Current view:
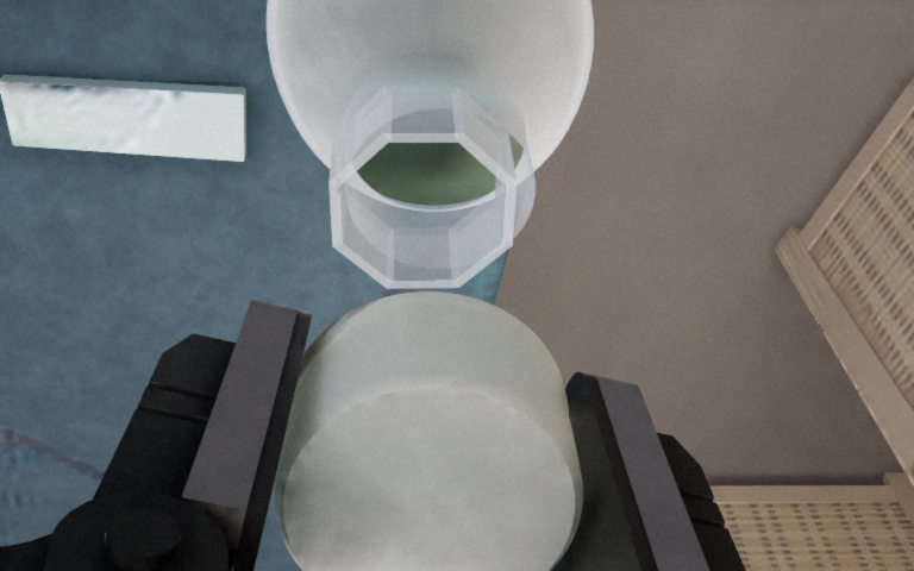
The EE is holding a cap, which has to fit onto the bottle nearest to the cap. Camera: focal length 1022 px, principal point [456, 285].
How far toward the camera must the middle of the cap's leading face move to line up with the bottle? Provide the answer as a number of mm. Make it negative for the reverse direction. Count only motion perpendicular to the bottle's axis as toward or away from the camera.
7.5
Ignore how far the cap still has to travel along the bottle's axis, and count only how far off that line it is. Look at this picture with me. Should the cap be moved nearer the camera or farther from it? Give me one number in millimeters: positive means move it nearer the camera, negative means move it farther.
+7.5 mm
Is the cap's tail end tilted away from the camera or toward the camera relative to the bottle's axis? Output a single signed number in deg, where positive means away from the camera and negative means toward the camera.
-10.9
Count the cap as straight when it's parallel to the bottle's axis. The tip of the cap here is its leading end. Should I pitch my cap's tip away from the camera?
No.
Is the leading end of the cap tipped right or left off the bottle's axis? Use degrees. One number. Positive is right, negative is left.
0.1
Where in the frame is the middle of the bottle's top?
[423, 214]
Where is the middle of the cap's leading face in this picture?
[427, 416]
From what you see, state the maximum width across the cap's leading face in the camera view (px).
280
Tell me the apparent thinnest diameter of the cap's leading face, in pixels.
235
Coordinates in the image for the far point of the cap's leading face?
[431, 527]
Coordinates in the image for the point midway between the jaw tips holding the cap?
[425, 441]
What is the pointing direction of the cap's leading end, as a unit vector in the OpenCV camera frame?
[-0.04, -0.44, 0.90]
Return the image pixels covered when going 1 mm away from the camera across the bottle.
6.4
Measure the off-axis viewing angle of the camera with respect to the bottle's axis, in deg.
32.8
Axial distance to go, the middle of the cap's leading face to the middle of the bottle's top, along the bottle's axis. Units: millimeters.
30.4 mm
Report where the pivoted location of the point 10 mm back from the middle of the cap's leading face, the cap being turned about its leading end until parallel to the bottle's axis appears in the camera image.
[429, 483]
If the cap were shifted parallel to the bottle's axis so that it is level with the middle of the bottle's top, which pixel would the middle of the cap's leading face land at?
[422, 260]
